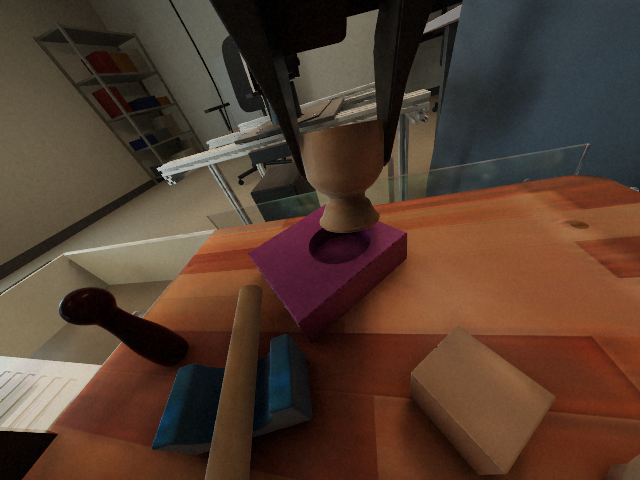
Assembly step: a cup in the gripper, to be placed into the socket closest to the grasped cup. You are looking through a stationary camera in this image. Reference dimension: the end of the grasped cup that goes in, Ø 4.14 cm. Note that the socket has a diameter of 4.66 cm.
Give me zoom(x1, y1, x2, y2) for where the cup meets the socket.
zoom(230, 50, 460, 280)
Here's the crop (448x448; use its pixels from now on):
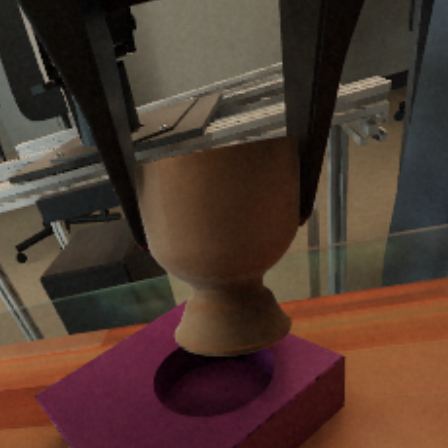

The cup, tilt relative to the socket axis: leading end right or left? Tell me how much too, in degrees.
6° left

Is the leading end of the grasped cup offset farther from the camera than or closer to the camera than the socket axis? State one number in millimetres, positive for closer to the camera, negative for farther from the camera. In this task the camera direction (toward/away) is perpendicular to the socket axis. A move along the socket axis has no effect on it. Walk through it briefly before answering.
Leading end at [232, 331], socket at [211, 370]
Gap along the axis ≈ 13.9 mm
Pushed straight in, it lands at [238, 360]
Its miss has a component of 3.8 px farther from the camera
Scale that way ≈ 1.67 px/mm
Offset = 3.8 / 1.67 = 2.3 mm
Answer: -2.3

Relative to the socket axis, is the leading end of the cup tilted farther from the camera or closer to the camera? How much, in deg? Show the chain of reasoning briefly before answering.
If it were straight, the cup would be seen about 55° from end-on
It's seen about 67° from end-on
Its top leans 67 - 55 = 12° farther from the camera, so its leading end points closer to the camera
Answer: 12° closer

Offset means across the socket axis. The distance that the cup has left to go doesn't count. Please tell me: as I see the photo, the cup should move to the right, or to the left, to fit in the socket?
To the left

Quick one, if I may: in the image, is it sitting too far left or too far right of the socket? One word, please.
right
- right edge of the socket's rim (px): [272, 356]
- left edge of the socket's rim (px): [153, 384]
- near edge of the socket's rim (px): [220, 414]
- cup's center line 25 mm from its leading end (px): [224, 262]
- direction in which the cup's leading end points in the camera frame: [0.17, 0.88, 0.45]
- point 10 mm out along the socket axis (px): [206, 350]
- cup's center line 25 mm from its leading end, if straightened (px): [219, 269]
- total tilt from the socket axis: 13°
